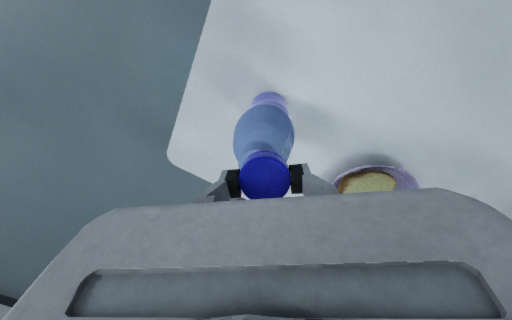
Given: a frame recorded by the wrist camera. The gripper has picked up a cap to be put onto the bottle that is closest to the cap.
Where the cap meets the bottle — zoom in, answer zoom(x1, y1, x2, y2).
zoom(210, 120, 320, 230)
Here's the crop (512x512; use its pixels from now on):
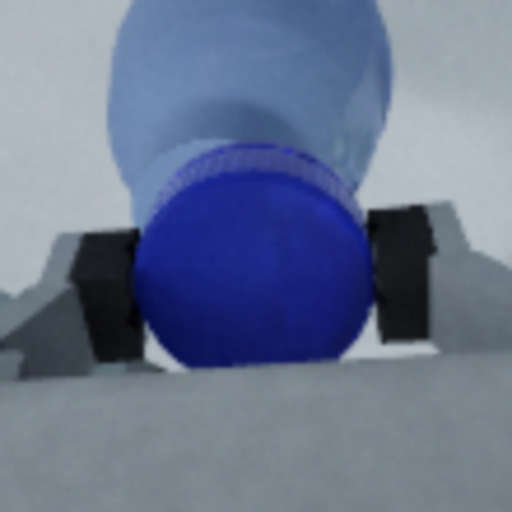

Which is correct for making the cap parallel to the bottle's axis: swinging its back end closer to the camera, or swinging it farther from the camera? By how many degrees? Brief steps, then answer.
If it were straight, the cap would be seen about 32° from end-on
It's seen about 22° from end-on
Its back end leans 32 - 22 = 10° closer to the camera, so its leading end points farther from the camera
So: 10° farther

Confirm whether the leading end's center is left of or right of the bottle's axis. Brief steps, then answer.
Leading end at (255, 245), bottle at (221, 222)
Gap along the axis ≈ 4.3 mm
Pushed straight on, it lands at (257, 233)
Its miss has a component of 36.8 px right
Scale that way ≈ 5.34 px/mm
Offset = 36.8 / 5.34 = 6.9 mm
So: Right

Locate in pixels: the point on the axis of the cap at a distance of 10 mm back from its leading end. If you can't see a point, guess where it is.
(253, 267)

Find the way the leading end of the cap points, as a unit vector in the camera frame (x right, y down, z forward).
[0.08, -0.30, 0.95]

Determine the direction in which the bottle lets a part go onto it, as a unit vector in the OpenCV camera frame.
[0.11, -0.47, 0.88]

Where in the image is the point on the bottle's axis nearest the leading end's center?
(219, 233)
